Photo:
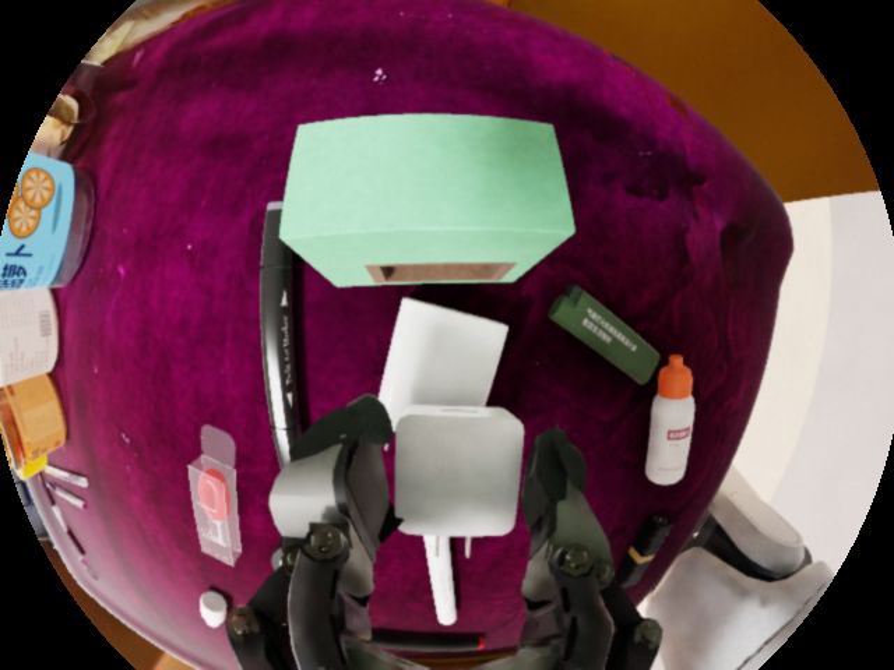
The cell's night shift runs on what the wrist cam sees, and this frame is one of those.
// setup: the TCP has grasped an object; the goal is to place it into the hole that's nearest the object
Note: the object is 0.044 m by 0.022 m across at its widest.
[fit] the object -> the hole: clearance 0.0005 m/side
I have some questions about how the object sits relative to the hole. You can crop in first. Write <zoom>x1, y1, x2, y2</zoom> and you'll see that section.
<zoom>270, 210, 690, 630</zoom>
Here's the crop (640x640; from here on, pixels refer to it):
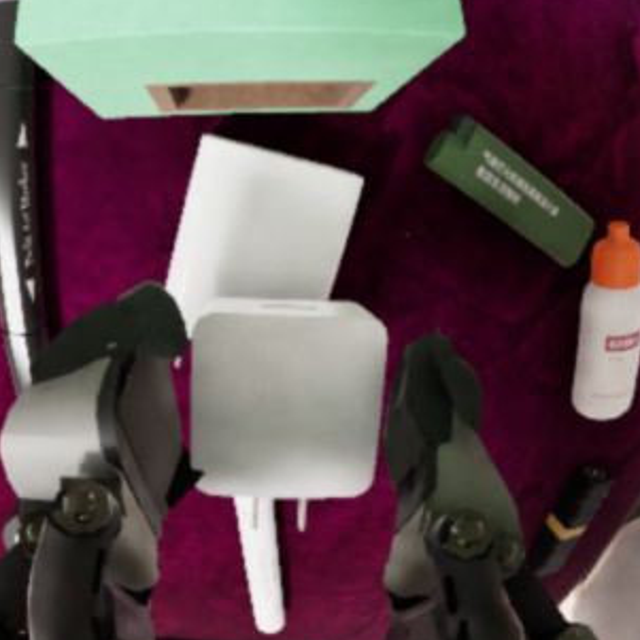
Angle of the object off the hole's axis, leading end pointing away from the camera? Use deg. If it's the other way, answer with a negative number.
0
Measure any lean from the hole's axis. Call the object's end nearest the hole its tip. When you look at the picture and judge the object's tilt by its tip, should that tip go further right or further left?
The tip should go further left.
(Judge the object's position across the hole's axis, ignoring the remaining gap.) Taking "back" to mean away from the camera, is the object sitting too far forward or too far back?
too far forward
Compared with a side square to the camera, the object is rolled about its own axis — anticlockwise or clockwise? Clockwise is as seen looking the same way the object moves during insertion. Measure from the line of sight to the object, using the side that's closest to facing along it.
clockwise
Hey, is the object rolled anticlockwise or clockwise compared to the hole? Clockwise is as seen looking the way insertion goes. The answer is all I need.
anticlockwise
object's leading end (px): [289, 306]
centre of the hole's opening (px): [259, 96]
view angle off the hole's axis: 75°
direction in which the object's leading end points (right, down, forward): [0.04, -1.00, 0.07]
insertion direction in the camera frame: [-0.04, -1.00, 0.06]
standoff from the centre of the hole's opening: 53.0 mm
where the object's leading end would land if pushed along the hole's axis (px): [280, 89]
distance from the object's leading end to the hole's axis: 7.9 mm
